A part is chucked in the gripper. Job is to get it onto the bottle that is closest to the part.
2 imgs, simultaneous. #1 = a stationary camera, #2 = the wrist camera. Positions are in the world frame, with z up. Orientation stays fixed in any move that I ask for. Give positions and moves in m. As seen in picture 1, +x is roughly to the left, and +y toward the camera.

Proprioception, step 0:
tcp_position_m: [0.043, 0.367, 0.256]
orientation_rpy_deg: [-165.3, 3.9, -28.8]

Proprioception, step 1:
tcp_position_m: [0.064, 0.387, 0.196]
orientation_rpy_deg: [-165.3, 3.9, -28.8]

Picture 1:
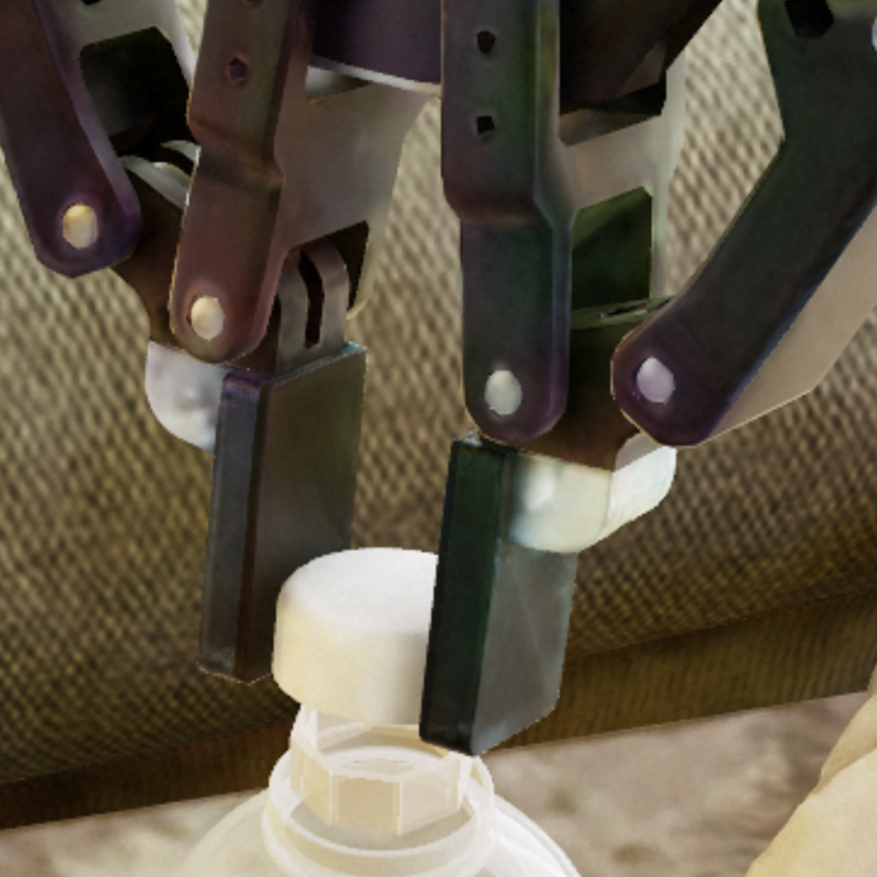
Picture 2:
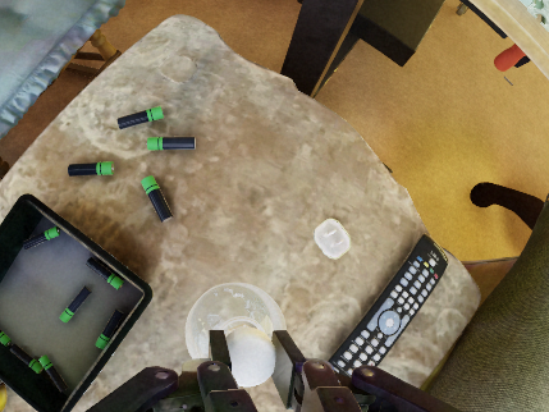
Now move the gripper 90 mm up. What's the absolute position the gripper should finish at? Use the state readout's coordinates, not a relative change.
[0.064, 0.387, 0.286]

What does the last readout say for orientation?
[-165.3, 3.9, -28.8]
